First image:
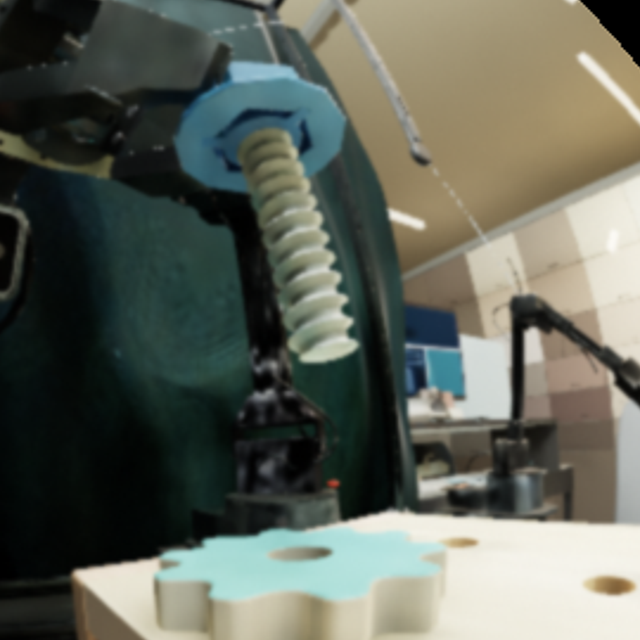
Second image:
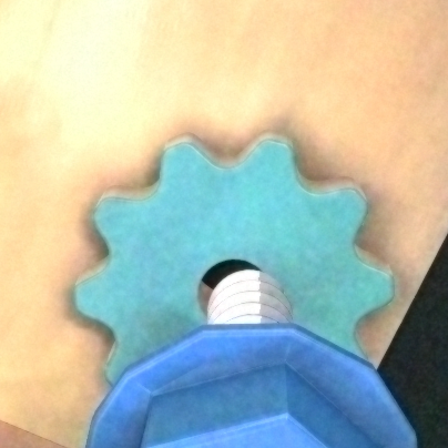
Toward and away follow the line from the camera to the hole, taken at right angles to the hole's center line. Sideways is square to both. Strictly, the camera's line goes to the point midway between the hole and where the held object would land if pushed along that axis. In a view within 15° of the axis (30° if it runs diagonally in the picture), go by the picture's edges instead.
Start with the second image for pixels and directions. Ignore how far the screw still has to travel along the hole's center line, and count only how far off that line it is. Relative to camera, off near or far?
Near
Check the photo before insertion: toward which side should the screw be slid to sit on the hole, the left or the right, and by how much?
The left, 2.0 mm
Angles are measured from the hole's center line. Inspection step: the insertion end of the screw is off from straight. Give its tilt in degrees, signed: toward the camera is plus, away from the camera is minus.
4°
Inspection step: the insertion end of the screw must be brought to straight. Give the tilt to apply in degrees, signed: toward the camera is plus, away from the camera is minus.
-4°
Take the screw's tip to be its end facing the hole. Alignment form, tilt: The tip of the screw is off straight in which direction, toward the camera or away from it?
The tip is off straight by 4° toward the camera.
